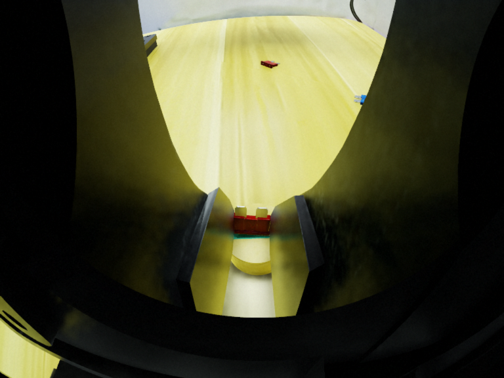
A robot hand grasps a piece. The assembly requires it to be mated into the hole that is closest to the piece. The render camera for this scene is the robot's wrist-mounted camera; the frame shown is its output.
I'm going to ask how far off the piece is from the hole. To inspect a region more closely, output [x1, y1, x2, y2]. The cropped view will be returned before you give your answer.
[200, 190, 300, 290]
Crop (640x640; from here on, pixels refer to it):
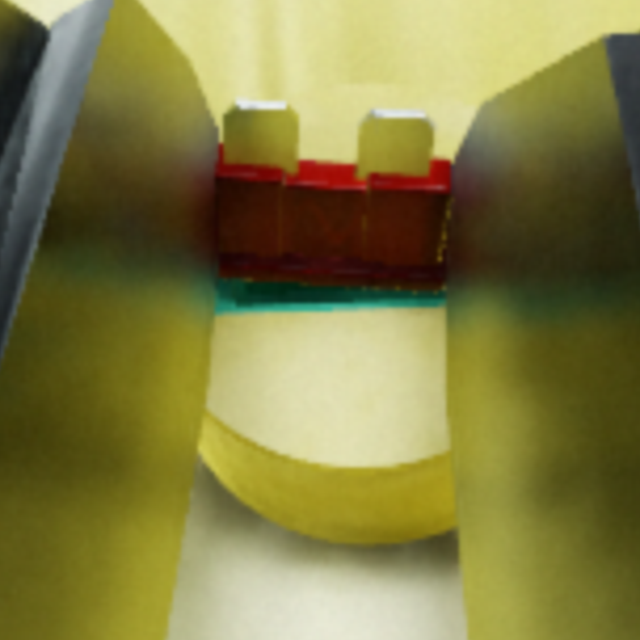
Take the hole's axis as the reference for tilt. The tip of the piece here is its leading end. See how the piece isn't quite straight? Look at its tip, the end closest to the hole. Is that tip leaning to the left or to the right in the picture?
Left
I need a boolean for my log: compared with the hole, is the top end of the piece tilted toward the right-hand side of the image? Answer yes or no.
yes
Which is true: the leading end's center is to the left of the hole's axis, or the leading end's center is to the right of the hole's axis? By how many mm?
3 mm left
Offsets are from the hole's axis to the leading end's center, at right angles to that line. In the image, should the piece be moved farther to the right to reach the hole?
Yes
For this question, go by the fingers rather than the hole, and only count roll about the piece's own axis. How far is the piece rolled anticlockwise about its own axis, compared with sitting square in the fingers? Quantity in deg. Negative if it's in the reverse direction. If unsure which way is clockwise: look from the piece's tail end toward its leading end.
-1
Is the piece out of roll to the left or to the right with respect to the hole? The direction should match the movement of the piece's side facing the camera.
Left
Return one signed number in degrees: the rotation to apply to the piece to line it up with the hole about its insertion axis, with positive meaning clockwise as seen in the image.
-4
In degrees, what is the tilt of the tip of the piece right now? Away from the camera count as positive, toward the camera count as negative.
-2°
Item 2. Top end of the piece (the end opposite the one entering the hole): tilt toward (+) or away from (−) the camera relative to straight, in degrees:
-2°
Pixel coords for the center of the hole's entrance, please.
(363, 263)
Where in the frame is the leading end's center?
(321, 256)
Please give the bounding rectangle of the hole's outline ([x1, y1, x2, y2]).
[231, 219, 498, 306]
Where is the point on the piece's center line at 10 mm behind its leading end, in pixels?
(325, 185)
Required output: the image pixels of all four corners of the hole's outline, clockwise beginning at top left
(232, 229), (493, 219), (498, 296), (231, 306)
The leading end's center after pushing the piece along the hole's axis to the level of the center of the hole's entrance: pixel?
(322, 267)
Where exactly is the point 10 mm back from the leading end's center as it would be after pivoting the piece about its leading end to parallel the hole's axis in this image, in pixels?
(312, 192)
